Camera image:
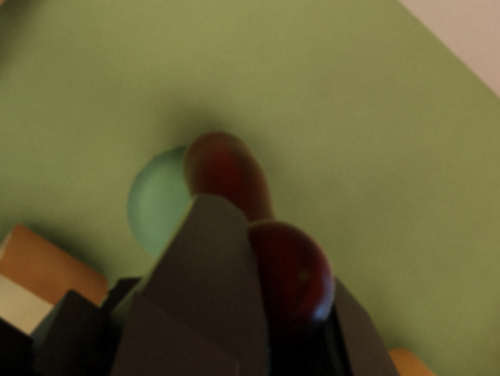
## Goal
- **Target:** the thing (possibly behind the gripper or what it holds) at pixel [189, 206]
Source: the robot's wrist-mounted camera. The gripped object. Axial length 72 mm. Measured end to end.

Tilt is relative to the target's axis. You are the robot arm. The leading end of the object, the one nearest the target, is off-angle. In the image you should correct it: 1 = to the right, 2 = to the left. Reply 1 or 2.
2

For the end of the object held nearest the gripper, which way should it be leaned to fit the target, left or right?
right

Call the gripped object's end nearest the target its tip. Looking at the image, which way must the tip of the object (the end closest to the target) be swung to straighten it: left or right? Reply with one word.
left

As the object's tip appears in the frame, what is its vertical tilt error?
Tip tilted up

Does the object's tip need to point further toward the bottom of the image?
Yes

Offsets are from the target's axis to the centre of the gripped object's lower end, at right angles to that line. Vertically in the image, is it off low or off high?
High

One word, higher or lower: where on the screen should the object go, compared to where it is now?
lower

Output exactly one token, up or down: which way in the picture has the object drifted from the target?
up

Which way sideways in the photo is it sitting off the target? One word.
right
